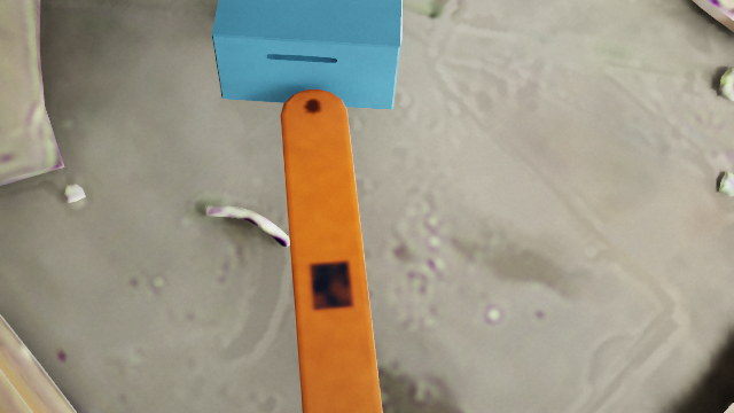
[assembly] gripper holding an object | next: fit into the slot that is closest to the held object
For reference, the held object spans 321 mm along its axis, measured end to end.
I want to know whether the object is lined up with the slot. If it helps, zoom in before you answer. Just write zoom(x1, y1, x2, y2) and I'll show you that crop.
zoom(170, 40, 480, 350)
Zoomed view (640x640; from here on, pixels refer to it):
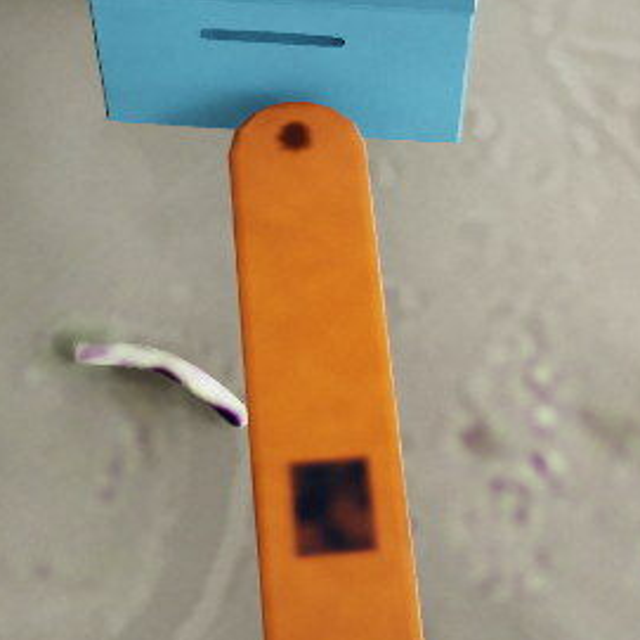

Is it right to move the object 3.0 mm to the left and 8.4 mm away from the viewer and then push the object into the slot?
No. That move goes the wrong way. Swing the object's rear end 9° to the left and 3° toward the viewer, pivoting on its leading end. Shift the object 3.0 mm to the left and 8.4 mm toward the viewer. Then guide it straight in.
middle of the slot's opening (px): (270, 37)
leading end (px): (292, 102)
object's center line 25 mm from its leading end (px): (311, 303)
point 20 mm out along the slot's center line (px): (253, 190)
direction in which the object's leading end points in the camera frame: [-0.11, -0.88, 0.46]
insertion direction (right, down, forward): [0.05, -0.85, 0.53]
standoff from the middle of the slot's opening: 1.4 mm
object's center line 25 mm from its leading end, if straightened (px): (272, 294)
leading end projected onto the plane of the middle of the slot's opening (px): (293, 92)
